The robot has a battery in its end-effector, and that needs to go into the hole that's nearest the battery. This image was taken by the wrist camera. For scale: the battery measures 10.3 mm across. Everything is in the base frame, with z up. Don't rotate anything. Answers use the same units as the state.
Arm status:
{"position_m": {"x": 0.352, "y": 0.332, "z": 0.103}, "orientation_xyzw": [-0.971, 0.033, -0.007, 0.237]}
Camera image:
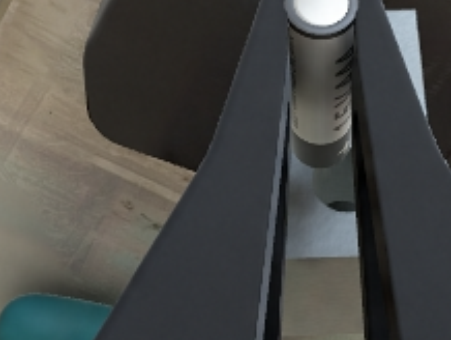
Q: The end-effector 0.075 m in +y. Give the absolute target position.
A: {"x": 0.352, "y": 0.407, "z": 0.103}
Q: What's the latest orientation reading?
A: [-0.971, 0.033, -0.007, 0.237]
